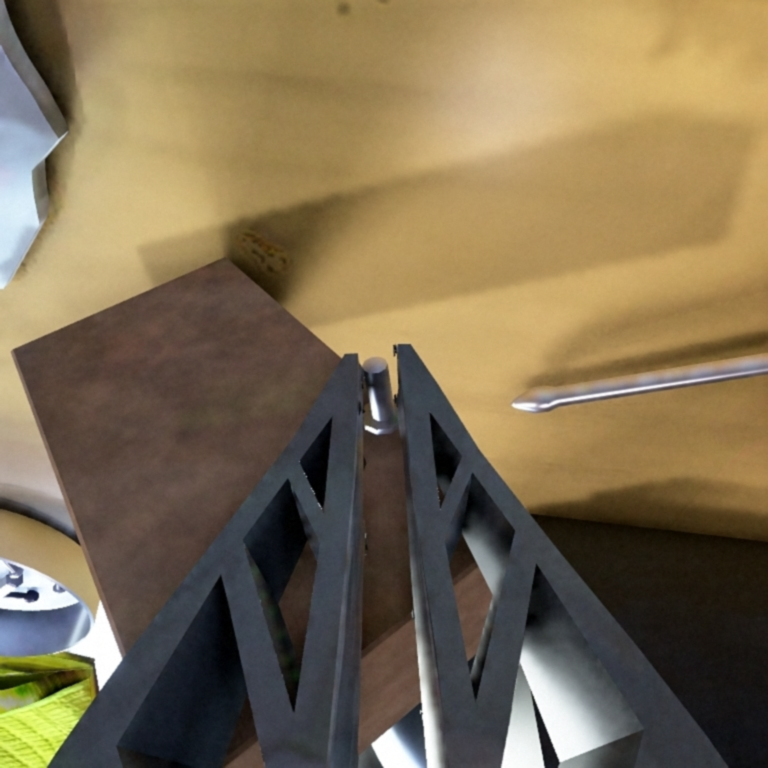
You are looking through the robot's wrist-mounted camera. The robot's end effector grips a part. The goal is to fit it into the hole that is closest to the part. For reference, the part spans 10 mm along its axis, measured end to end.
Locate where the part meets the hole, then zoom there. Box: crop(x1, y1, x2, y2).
crop(270, 250, 640, 620)
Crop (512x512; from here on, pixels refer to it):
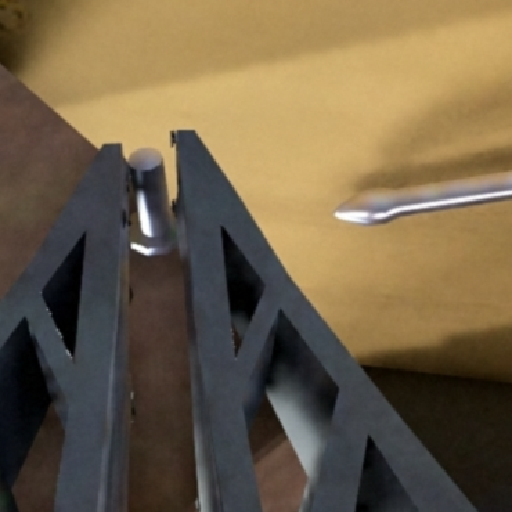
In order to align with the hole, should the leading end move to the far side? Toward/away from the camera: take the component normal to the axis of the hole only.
yes
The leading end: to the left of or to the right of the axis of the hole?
right
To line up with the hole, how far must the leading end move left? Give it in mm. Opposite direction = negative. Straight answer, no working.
+6.3
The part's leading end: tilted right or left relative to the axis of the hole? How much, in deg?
0°
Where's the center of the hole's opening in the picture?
(104, 297)
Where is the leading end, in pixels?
(159, 239)
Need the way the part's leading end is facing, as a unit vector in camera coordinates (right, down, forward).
[0.11, 0.72, 0.68]
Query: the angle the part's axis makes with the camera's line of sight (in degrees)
43
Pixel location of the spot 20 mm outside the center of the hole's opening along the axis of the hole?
(66, 156)
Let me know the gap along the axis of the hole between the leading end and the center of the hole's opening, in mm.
15.6
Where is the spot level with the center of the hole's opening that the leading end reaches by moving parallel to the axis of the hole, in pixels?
(178, 346)
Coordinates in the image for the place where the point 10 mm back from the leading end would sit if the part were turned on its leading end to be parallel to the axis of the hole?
(143, 152)
